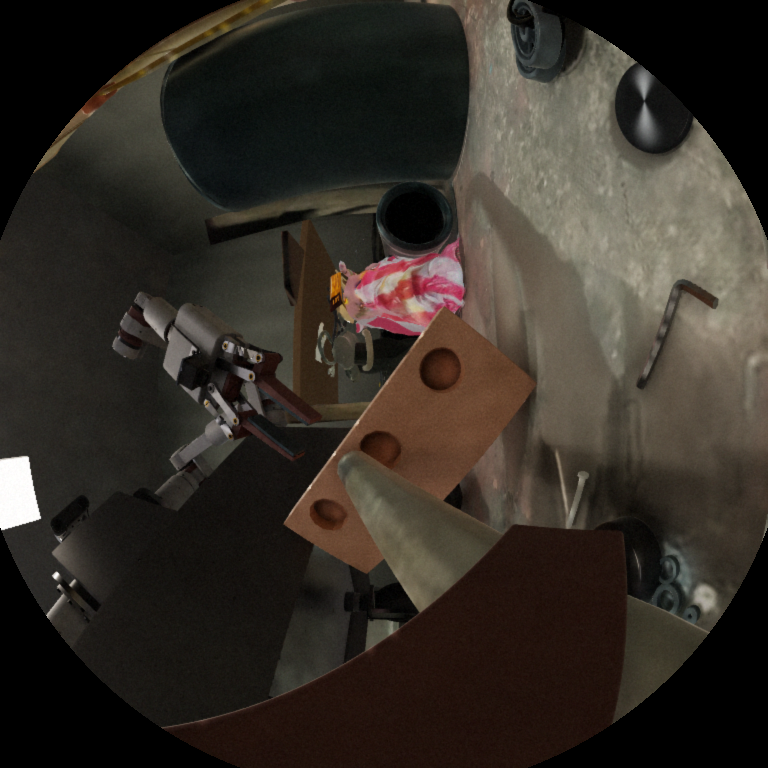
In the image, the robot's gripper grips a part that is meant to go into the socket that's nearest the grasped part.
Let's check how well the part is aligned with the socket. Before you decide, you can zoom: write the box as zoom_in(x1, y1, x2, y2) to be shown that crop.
zoom_in(210, 360, 420, 570)
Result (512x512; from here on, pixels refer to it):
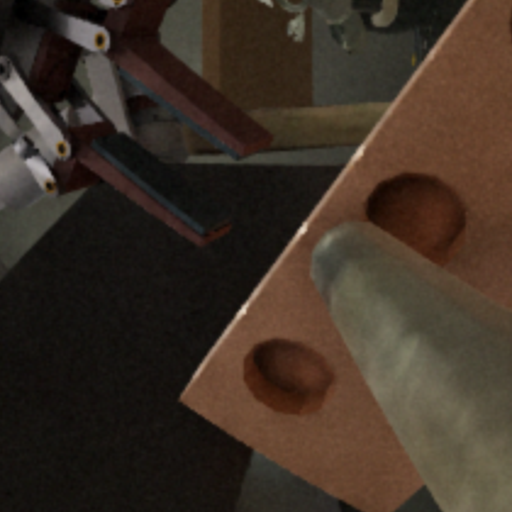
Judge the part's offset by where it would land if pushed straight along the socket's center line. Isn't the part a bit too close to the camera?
No
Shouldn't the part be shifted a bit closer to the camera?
Yes
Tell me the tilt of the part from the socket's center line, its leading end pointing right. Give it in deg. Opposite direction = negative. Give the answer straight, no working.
-15.0
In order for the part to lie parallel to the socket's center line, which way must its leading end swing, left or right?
Right
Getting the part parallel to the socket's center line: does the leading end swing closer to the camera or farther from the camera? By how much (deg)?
Closer, 16.6 degrees
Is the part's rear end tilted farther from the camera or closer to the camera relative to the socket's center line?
Closer
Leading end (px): (354, 263)
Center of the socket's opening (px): (414, 223)
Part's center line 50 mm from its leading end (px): (392, 310)
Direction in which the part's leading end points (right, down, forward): [-0.27, 0.06, 0.96]
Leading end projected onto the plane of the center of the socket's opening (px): (358, 252)
